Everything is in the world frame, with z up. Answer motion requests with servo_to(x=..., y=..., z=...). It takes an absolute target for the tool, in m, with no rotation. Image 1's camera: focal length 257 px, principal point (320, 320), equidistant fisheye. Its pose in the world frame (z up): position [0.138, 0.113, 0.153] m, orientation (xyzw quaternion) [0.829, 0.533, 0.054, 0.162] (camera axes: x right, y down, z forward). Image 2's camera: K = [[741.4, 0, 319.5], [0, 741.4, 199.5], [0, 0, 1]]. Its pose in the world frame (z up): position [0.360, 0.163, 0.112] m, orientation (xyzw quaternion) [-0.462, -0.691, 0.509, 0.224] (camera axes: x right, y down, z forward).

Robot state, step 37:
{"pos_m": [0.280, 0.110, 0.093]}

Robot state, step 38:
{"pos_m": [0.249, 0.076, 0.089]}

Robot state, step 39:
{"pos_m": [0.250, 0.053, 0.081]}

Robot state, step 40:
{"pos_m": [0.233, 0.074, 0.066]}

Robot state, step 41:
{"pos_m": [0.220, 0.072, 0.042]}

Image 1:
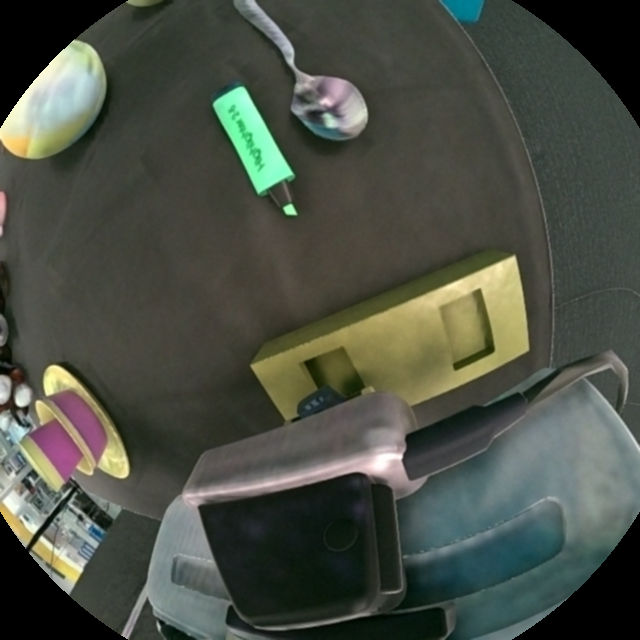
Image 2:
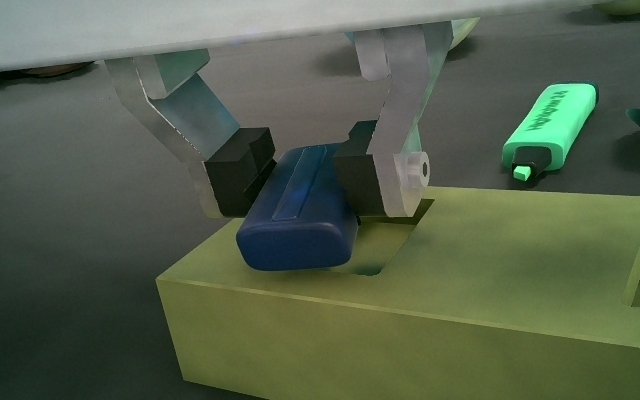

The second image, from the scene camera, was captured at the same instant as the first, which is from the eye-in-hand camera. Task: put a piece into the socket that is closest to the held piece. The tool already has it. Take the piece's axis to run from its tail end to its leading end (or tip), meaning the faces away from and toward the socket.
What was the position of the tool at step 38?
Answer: [0.249, 0.076, 0.089]
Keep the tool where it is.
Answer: servo_to(x=0.220, y=0.072, z=0.042)
